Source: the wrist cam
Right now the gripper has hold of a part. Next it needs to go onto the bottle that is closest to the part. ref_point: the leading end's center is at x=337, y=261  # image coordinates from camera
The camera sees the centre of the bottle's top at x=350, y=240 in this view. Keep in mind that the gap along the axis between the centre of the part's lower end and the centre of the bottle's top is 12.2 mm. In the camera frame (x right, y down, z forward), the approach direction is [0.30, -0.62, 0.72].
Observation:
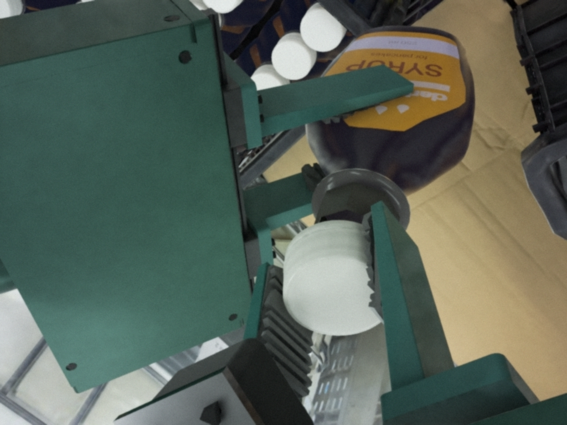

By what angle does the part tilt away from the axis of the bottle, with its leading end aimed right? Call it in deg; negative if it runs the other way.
-14

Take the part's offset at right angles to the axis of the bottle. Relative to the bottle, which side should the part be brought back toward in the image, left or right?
Right

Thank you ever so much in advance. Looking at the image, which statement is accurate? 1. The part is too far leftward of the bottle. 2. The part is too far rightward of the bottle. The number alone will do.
1

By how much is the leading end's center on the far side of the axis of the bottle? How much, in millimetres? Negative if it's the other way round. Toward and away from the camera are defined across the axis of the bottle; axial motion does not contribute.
0

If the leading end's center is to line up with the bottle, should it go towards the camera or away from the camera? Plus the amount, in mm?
0 mm

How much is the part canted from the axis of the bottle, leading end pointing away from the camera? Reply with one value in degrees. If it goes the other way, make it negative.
7

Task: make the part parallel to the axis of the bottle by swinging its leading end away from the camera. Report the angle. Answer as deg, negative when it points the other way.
-7
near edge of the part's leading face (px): x=349, y=219
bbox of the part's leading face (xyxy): [284, 219, 390, 298]
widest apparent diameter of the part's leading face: 106 px
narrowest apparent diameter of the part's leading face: 79 px
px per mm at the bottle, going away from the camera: 2.0
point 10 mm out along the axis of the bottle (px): x=344, y=259
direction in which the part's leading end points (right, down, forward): [0.05, -0.59, 0.80]
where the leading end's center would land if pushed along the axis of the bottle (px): x=344, y=238
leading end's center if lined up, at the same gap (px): x=343, y=263
